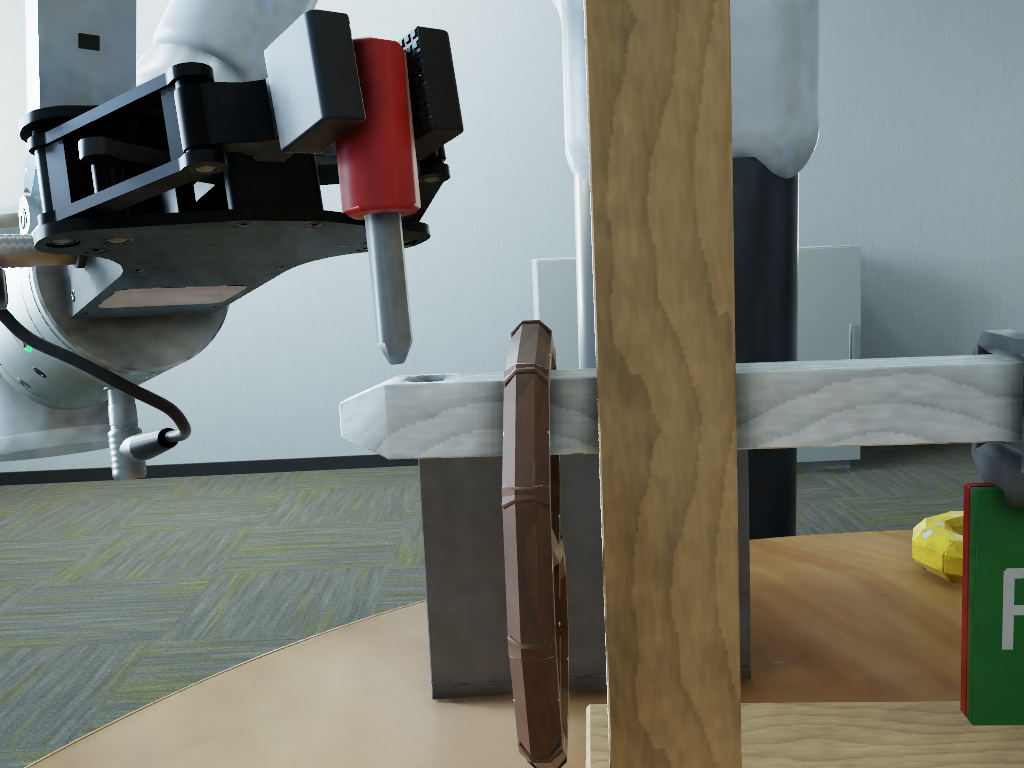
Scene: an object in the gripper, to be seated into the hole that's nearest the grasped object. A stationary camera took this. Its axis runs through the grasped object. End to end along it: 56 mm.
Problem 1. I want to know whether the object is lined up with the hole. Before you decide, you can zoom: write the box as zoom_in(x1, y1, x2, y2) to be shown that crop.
zoom_in(260, 180, 500, 420)
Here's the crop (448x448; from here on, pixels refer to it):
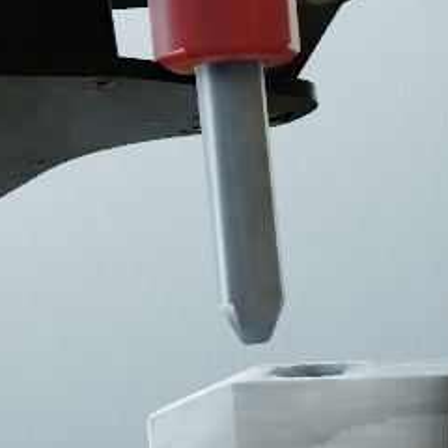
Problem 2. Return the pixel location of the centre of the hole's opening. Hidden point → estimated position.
[319, 370]
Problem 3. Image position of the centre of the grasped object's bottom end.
[256, 344]
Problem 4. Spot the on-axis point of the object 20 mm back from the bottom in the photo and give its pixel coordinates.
[235, 134]
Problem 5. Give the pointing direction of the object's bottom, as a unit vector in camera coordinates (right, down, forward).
[0.09, 0.99, 0.04]
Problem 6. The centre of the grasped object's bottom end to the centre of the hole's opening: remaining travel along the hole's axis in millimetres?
2 mm
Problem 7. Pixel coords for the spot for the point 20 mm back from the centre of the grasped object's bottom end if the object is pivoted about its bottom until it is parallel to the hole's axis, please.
[243, 132]
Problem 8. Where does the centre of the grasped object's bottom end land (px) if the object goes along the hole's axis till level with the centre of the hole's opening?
[258, 370]
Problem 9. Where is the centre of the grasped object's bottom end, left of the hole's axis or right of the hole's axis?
Left
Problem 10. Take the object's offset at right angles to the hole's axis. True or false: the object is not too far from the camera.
False
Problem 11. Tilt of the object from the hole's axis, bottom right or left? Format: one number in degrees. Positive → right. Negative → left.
2
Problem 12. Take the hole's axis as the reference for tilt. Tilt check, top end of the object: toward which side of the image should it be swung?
Right
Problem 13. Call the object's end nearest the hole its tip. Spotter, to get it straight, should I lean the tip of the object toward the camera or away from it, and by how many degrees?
Away from the camera, 6°
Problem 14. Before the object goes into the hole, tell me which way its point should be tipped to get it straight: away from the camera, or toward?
Away
